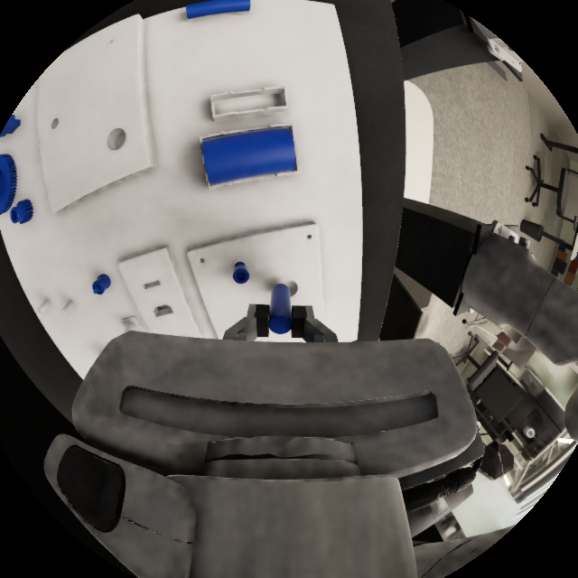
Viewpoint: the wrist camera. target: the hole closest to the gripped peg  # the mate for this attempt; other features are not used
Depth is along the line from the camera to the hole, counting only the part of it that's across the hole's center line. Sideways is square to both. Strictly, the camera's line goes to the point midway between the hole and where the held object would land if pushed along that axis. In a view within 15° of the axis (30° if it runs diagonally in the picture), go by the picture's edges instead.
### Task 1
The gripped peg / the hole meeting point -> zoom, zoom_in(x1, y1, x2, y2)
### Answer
zoom_in(230, 250, 330, 350)
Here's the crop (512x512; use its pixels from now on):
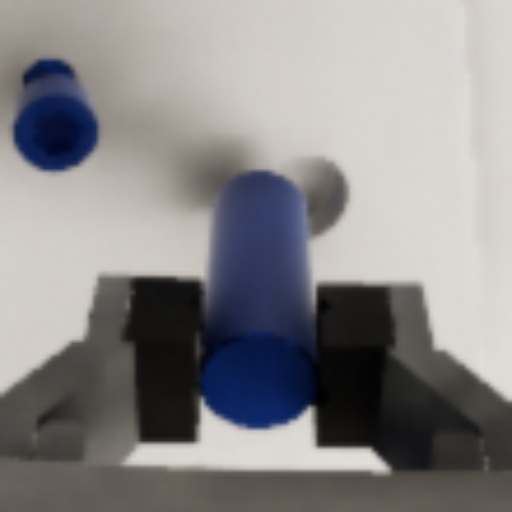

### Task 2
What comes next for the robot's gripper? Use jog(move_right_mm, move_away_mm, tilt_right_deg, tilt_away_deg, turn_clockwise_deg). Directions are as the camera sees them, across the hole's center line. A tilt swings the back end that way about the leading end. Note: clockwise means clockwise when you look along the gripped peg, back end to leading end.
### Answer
jog(7.4, 5.9, 11, 7, 0)

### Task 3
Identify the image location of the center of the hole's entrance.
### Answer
[301, 199]

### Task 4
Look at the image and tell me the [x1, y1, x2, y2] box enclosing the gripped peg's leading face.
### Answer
[211, 169, 307, 253]

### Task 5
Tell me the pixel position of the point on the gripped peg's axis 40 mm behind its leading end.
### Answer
[258, 346]

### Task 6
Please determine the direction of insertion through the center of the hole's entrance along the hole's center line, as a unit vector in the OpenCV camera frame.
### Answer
[-0.25, -0.48, 0.84]

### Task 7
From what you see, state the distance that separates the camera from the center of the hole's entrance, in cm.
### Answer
20.5 cm

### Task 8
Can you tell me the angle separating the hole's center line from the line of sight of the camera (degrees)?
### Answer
32 degrees

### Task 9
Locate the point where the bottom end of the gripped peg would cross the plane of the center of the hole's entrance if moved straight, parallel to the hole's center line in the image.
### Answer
[250, 192]

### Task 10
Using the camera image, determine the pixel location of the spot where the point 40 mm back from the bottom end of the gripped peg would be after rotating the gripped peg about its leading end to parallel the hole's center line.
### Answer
[321, 349]
